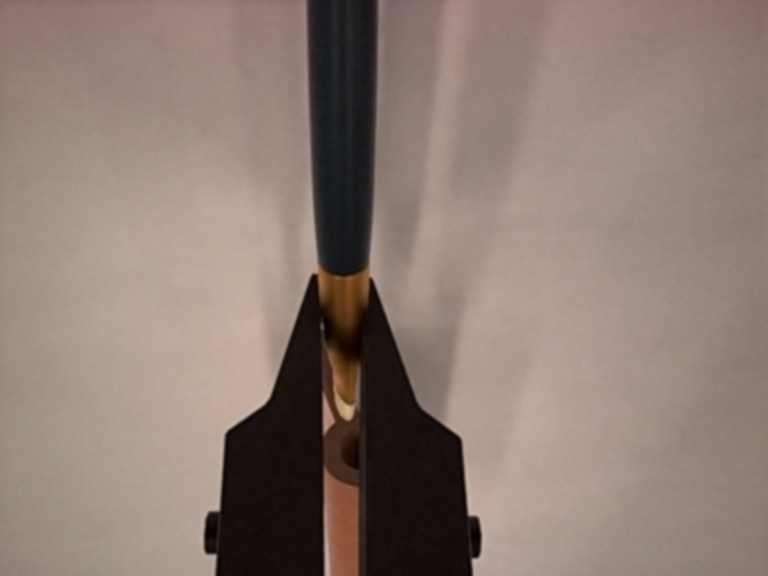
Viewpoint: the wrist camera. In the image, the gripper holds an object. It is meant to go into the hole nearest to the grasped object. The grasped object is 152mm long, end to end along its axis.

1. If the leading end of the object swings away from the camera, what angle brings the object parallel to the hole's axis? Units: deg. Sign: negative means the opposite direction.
-1
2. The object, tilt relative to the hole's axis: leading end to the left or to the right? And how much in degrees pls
left, 1 degree
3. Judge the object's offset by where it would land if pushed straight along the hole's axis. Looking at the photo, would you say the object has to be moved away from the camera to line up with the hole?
No
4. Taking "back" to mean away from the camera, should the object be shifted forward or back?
forward
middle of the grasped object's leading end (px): (344, 414)
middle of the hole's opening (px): (362, 448)
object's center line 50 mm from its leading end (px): (343, 229)
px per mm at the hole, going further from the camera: 4.9
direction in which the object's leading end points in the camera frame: [-0.03, 0.61, 0.79]
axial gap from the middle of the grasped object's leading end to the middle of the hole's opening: 0.54 cm
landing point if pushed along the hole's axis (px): (344, 429)
